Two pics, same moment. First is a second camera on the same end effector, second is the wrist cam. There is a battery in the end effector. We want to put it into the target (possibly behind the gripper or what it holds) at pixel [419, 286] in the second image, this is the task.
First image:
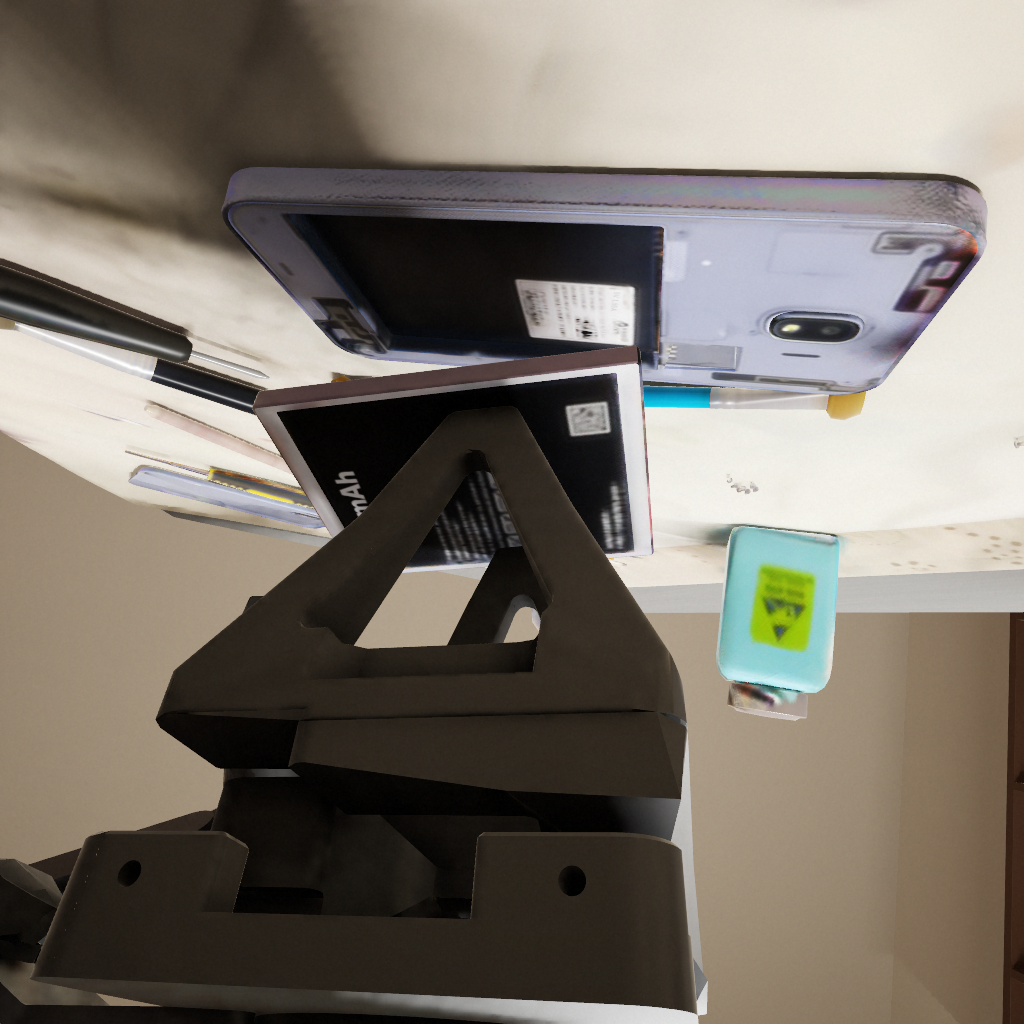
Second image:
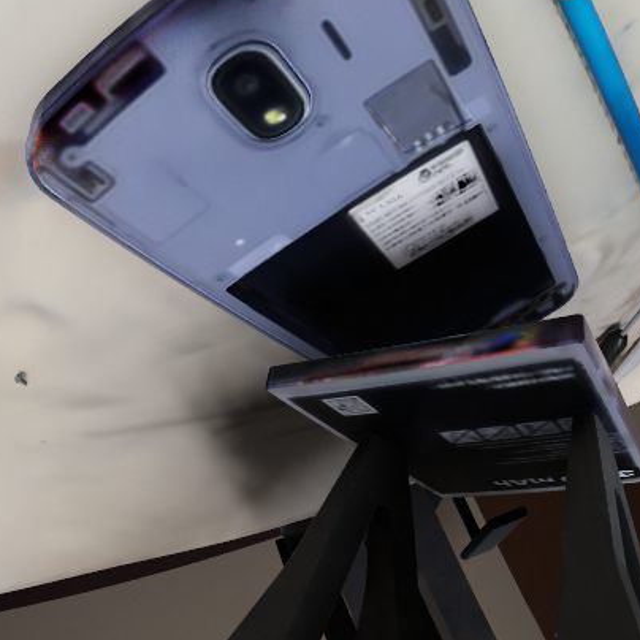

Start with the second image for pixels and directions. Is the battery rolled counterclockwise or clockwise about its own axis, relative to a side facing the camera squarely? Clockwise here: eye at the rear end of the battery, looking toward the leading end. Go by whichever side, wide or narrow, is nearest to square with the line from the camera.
Counterclockwise
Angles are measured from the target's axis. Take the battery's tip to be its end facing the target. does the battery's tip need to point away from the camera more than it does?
no
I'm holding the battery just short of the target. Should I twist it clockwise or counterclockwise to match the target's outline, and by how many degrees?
Clockwise, 3 degrees.
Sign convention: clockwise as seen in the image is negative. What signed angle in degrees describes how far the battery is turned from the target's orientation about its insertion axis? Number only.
3
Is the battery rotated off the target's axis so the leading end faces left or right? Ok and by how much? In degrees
Right, 27°
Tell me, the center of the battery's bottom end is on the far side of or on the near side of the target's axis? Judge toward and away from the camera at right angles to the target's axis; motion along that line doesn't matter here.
Near side
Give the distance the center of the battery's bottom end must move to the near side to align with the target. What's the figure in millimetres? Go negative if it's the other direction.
-1.9
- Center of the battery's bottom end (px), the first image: (474, 472)
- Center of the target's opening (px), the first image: (495, 302)
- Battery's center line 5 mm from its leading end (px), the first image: (472, 488)
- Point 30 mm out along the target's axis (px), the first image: (475, 418)
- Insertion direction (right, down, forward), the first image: [0.16, -0.97, 0.20]
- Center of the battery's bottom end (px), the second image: (490, 426)
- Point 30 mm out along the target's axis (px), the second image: (467, 381)
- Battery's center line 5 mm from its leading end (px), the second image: (489, 447)
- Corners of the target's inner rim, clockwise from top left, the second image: (221, 290), (482, 120), (557, 283), (382, 388)
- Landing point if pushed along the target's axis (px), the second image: (417, 282)
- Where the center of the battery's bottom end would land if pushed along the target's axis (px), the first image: (503, 303)
